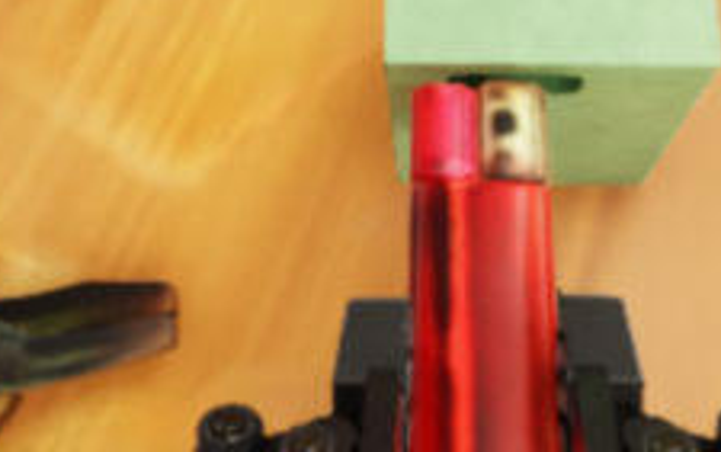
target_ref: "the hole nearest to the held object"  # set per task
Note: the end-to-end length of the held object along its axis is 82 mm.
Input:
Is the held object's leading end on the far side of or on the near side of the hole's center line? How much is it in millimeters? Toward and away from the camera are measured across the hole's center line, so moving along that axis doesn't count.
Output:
1.8 mm to the near side
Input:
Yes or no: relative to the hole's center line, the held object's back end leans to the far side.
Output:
No
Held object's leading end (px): (478, 88)
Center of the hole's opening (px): (514, 85)
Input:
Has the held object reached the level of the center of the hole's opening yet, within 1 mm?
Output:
Yes
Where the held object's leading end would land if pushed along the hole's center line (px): (478, 81)
